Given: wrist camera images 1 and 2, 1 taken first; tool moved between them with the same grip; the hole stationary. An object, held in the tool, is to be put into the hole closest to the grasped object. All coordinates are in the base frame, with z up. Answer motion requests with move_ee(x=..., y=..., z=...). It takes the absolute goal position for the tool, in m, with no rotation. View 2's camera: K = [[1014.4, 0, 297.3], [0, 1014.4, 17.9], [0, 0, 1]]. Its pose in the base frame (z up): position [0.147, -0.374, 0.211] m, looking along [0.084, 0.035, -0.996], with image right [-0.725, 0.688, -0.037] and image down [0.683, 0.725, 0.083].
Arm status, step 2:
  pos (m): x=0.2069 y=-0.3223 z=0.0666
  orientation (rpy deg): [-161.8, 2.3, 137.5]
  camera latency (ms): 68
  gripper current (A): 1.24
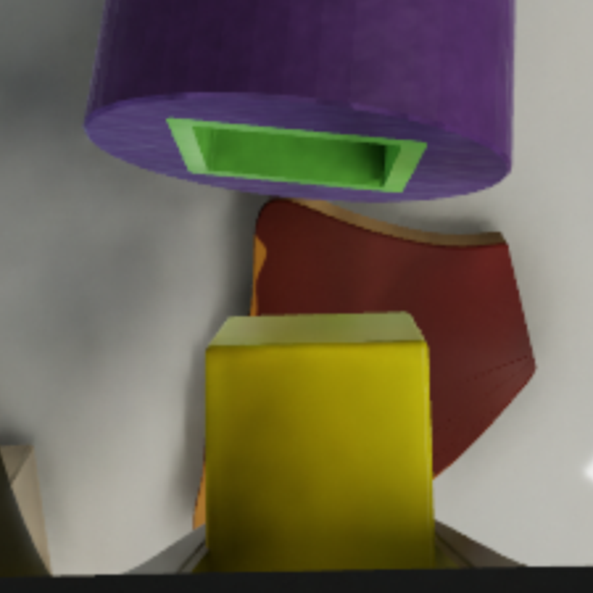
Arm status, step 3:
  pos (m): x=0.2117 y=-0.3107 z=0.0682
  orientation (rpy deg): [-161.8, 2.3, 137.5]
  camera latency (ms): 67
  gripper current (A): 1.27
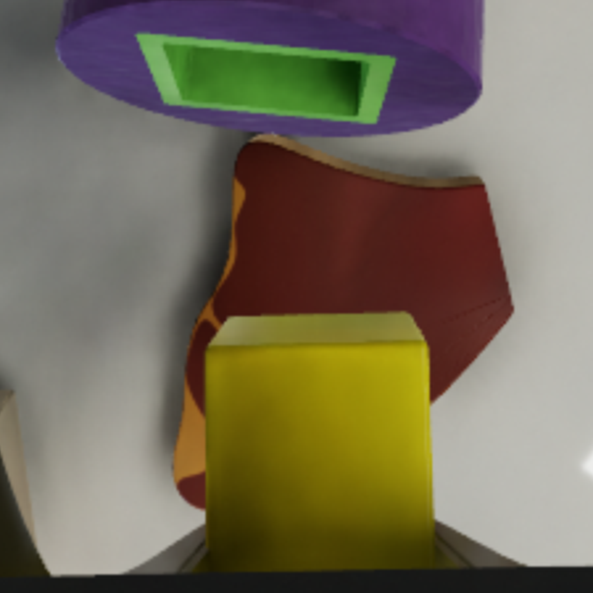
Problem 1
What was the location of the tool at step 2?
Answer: x=0.2069 y=-0.3223 z=0.0666

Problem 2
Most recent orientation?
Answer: [-161.8, 2.3, 137.5]

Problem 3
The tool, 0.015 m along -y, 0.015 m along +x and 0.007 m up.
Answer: move_ee(x=0.2267, y=-0.3257, z=0.0752)
